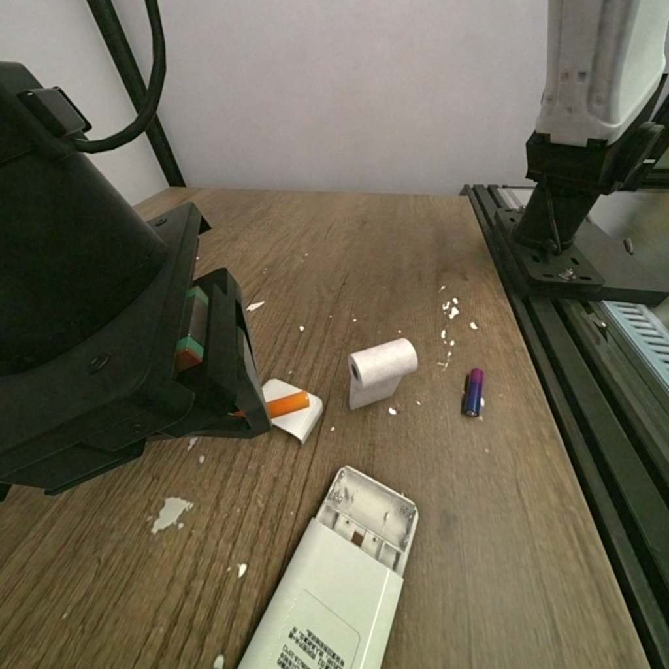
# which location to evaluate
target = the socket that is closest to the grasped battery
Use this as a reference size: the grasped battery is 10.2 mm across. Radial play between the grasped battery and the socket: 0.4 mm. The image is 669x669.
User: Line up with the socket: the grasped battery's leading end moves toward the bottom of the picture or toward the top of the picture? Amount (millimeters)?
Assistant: 6.1 mm up
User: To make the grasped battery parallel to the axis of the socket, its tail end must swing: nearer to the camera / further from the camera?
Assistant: Nearer
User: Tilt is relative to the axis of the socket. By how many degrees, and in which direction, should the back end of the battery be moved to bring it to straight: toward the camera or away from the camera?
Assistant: 6.4°, toward the camera
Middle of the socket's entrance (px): (354, 372)
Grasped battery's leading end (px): (308, 398)
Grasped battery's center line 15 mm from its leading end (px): (283, 405)
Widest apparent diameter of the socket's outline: 17 px
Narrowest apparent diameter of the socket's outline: 4 px
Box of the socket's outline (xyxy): [351, 363, 358, 380]
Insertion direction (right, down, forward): [0.94, -0.27, 0.21]
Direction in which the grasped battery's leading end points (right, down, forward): [0.95, -0.28, 0.10]
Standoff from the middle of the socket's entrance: 32.4 mm
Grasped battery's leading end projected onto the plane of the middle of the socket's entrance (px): (357, 381)
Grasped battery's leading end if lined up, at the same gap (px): (305, 388)
